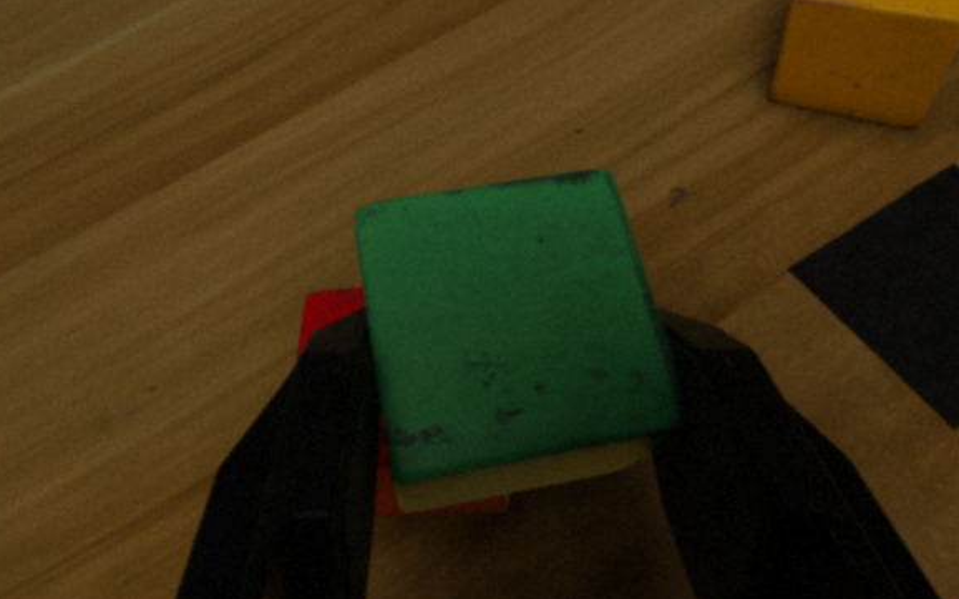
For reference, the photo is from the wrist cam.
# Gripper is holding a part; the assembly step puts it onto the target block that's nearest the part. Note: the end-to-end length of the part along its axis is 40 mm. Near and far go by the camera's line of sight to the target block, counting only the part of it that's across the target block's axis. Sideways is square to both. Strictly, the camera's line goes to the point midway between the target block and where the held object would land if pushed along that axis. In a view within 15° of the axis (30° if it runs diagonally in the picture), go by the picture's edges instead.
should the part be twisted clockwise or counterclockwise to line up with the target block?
clockwise
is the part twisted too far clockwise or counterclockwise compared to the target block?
counterclockwise
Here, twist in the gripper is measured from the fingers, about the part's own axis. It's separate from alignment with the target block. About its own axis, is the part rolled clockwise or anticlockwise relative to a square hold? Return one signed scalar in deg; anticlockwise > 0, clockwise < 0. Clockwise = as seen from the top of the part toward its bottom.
10
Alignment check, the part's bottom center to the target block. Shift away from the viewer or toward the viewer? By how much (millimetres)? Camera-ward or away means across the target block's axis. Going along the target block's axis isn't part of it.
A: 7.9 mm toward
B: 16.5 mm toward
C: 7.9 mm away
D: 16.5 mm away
D
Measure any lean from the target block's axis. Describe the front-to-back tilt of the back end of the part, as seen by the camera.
Leaning toward the camera
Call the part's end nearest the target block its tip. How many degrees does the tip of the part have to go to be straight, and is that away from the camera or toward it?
12°, toward the camera
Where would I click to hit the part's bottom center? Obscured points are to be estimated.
x=491, y=380
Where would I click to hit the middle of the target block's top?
x=386, y=367
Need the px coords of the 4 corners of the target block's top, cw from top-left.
x=302, y=289, x=482, y=273, x=486, y=460, x=278, y=472
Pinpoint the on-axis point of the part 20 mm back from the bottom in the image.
x=500, y=349
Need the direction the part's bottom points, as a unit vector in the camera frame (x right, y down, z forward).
[-0.04, 0.44, 0.90]
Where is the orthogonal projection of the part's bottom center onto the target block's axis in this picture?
x=376, y=351
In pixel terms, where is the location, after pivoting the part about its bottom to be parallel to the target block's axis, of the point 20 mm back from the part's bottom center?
x=474, y=334
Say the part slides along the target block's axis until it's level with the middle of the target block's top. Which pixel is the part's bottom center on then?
x=496, y=396
